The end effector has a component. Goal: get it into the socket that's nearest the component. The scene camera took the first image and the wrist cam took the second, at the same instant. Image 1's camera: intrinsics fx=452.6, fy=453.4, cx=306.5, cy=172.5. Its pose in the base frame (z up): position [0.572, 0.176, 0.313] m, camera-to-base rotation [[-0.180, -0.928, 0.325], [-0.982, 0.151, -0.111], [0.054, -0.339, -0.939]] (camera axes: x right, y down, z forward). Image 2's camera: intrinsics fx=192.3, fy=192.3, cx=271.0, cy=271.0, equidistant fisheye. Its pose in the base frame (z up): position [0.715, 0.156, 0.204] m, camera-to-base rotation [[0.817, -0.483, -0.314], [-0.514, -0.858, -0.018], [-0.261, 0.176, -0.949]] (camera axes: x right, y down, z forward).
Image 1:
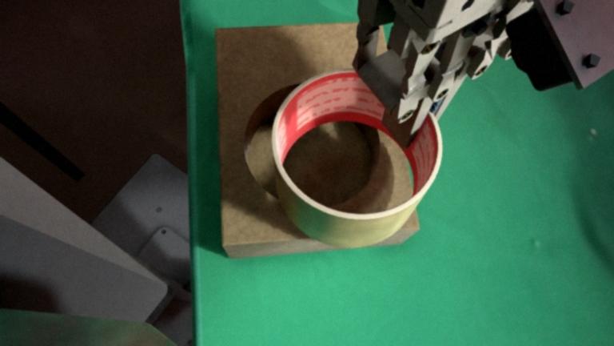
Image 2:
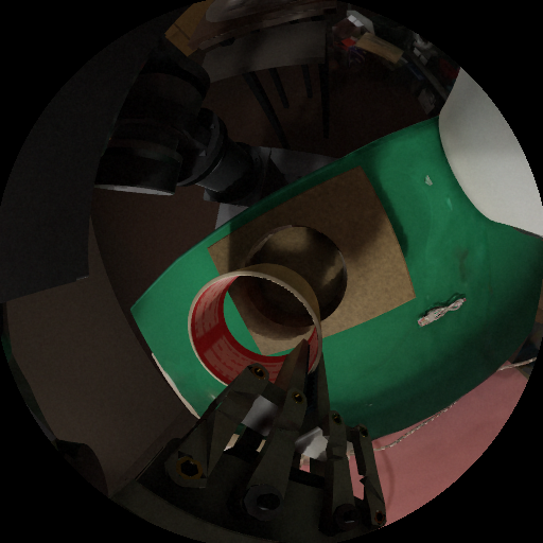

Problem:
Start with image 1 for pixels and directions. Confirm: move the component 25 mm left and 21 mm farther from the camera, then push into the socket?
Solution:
Not yet. Swing the component's tail end 3.2 degrees right and 3.7 degrees closer to the camera, pivoting on its leading end. Then make that move, and push it straight in.
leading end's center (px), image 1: (346, 178)
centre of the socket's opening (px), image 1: (312, 142)
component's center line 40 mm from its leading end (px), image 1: (354, 146)
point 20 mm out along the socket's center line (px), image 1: (314, 128)
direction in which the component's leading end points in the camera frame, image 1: [-0.02, 0.41, 0.91]
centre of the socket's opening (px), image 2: (293, 279)
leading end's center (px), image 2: (267, 314)
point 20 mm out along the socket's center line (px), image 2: (289, 285)
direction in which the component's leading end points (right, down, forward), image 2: [0.20, -0.12, 0.97]
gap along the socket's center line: 11 mm
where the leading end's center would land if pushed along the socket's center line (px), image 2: (271, 309)
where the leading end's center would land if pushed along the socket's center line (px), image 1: (344, 184)

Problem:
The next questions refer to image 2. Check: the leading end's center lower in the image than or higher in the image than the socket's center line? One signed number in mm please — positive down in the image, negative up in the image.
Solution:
28
